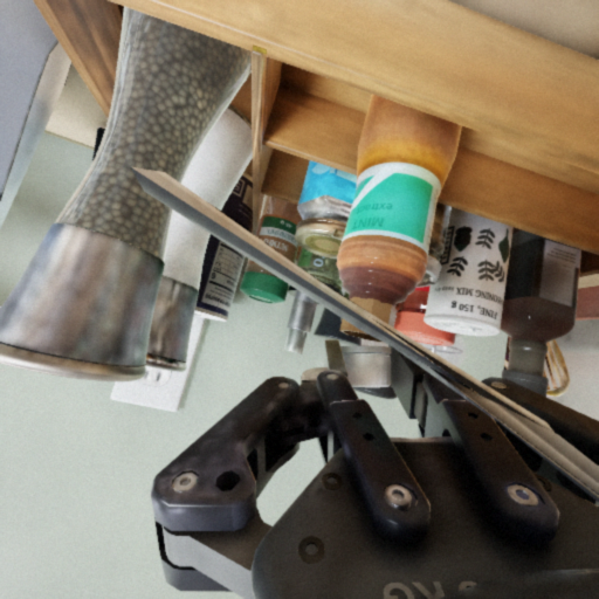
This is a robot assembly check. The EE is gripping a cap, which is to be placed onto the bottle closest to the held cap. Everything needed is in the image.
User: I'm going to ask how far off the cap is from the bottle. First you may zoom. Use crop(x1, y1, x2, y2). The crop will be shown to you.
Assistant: crop(320, 310, 440, 430)
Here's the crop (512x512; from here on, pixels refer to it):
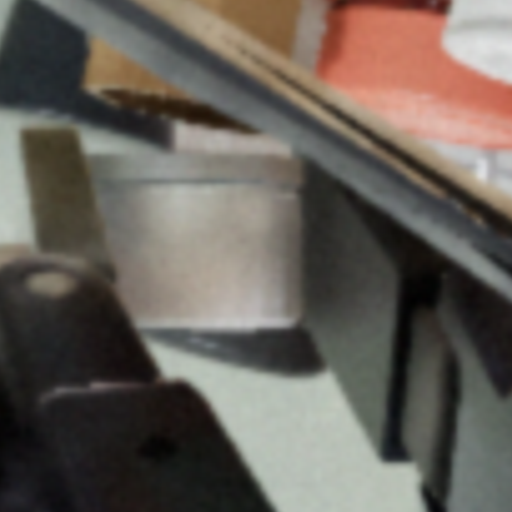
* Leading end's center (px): [176, 160]
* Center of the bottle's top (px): [189, 112]
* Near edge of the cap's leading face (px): [178, 150]
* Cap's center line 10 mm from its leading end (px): [179, 243]
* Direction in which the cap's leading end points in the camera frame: [0.01, -0.97, 0.22]
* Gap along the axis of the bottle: 0.46 cm
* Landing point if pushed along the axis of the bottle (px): [184, 124]
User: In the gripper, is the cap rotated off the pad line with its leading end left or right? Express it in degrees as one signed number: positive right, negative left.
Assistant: 0
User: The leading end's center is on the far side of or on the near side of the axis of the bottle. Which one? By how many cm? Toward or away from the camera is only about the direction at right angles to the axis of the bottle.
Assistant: Unclear from this view: probably between 0.10 cm to the near side and 2.00 cm to the far side. I'd look again from closer, or from another side.
